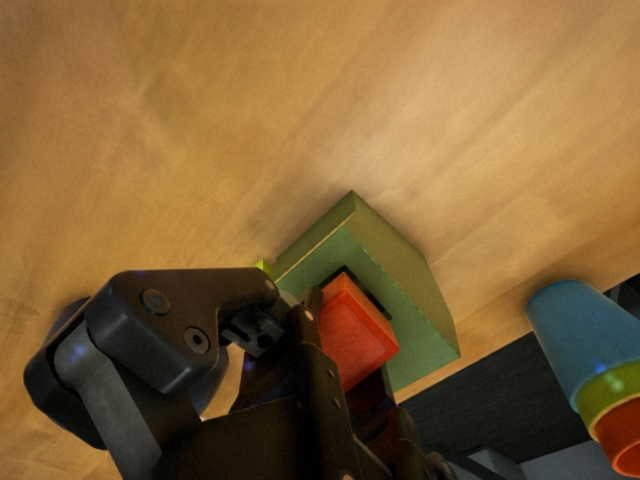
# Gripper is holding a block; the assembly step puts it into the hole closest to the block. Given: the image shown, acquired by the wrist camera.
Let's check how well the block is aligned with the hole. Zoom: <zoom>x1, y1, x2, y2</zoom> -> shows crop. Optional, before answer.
<zoom>260, 200, 450, 390</zoom>
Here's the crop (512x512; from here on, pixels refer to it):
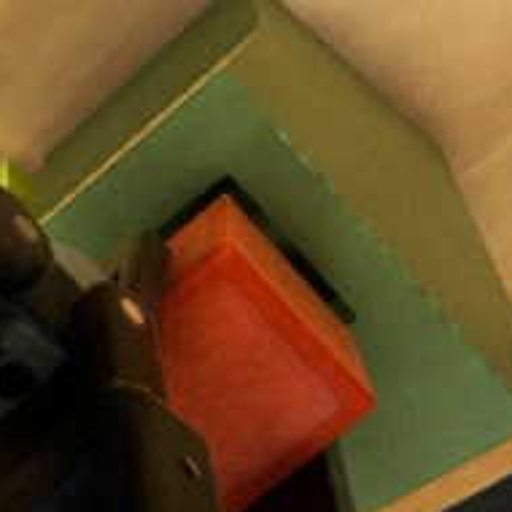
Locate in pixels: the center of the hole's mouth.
(221, 298)
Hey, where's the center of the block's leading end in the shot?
(214, 322)
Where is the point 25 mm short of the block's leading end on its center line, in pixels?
(217, 384)
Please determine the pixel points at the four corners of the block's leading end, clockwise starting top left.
(78, 314), (224, 190), (350, 329), (203, 446)
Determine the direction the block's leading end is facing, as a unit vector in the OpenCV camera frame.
[0.04, -0.16, 0.99]
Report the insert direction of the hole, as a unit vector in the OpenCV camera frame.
[0.28, -0.28, 0.92]
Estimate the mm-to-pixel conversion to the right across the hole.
4.9
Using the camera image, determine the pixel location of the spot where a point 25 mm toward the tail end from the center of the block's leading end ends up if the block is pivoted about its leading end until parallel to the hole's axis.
(180, 397)
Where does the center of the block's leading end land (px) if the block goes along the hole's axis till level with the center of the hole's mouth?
(224, 298)
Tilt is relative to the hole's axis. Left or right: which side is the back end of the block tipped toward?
Right
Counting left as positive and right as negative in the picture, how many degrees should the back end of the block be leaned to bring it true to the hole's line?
10°
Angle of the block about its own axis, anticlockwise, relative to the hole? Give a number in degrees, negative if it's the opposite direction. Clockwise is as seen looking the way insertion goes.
-1
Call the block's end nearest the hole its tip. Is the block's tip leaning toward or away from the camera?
It's leaning away from the camera.
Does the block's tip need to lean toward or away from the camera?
It needs to lean toward the camera.
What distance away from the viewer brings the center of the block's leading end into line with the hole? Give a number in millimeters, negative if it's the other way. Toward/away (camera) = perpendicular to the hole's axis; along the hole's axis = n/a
0
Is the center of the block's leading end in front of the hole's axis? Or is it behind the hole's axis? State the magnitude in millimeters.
0 mm
